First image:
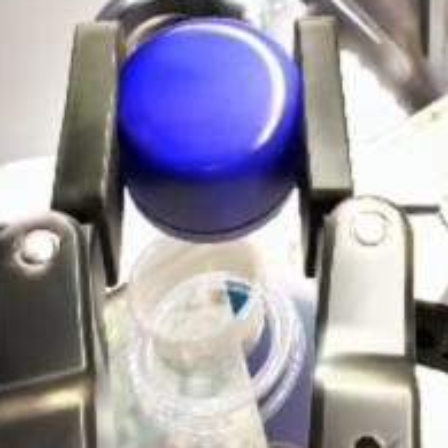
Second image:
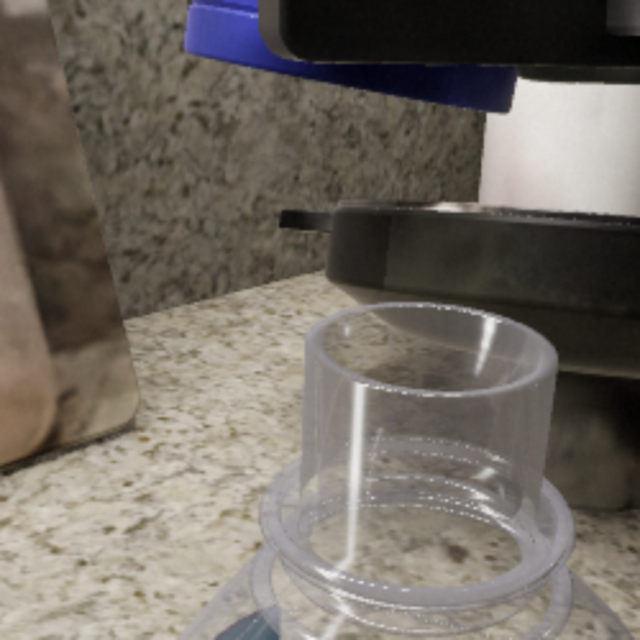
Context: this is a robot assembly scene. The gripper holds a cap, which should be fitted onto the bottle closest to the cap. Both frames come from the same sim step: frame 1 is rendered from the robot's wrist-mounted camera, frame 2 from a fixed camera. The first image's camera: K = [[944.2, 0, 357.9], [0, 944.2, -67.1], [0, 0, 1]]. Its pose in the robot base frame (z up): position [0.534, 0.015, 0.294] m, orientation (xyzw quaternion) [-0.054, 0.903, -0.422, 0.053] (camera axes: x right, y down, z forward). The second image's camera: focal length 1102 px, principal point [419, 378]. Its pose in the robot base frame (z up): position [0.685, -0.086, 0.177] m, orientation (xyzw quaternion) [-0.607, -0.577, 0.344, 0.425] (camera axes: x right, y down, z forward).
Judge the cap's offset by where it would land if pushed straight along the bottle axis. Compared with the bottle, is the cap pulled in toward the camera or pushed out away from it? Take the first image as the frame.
Pushed out

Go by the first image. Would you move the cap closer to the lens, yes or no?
Yes

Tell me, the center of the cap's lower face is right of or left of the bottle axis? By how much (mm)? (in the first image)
8.6 mm right

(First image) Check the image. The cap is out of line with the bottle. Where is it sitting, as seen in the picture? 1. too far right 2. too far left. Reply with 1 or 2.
1

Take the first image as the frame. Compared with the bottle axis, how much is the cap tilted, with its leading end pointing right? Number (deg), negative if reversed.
-3

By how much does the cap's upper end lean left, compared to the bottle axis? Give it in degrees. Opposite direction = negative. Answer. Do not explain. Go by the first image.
-3

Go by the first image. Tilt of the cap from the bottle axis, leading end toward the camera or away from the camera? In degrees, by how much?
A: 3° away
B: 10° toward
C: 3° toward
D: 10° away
D

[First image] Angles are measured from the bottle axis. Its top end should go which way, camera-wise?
Away from the camera.
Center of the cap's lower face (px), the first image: [214, 159]
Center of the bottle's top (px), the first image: [195, 279]
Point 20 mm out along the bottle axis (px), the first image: [176, 216]
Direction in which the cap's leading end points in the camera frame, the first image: [-0.06, 0.67, 0.74]
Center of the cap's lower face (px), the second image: [349, 83]
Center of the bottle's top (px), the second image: [431, 346]
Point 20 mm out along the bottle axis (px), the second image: [448, 145]
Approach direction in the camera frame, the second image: [-0.07, 0.91, 0.40]
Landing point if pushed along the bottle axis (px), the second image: [338, 325]
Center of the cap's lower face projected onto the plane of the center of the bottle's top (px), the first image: [233, 238]
